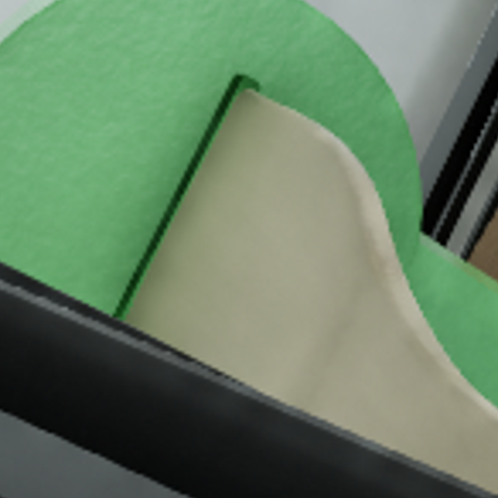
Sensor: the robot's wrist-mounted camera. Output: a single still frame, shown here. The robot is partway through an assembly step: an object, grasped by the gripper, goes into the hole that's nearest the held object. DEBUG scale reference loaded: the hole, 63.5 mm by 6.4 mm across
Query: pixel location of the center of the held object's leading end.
(179, 219)
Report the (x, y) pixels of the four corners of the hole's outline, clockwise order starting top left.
(236, 69), (264, 83), (124, 359), (96, 347)
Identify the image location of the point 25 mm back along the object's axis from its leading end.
(213, 250)
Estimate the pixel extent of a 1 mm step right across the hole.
4.9
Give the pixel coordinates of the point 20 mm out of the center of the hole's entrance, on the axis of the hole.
(189, 237)
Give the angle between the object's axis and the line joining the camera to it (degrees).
20
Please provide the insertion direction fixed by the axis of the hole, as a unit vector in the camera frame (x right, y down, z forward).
[-0.14, -0.18, 0.97]
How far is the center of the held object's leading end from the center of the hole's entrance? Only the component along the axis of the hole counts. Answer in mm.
Unclear when looking along the axis: probably 0 to 28 mm. A side view would help.
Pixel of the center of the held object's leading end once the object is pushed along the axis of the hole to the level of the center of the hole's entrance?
(177, 214)
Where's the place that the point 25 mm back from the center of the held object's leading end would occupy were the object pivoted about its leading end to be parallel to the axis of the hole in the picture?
(191, 247)
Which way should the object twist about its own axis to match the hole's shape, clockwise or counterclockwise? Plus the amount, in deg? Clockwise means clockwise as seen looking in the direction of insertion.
1° counterclockwise
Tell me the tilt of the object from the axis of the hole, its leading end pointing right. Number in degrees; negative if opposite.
-10
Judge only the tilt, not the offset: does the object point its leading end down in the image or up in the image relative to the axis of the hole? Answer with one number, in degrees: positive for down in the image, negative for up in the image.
-2
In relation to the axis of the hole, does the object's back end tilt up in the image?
no
